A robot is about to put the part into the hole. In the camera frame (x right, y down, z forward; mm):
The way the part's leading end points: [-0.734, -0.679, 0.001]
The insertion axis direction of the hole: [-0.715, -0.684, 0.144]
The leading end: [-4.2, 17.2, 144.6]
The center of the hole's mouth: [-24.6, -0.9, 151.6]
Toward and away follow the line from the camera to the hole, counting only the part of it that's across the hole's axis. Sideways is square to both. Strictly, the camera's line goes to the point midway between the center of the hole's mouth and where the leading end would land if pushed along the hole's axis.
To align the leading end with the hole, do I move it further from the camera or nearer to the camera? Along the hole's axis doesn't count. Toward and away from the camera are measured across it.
Further
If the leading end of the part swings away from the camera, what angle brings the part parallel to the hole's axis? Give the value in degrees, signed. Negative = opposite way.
+8
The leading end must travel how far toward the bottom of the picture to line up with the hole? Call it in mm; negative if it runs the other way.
+1
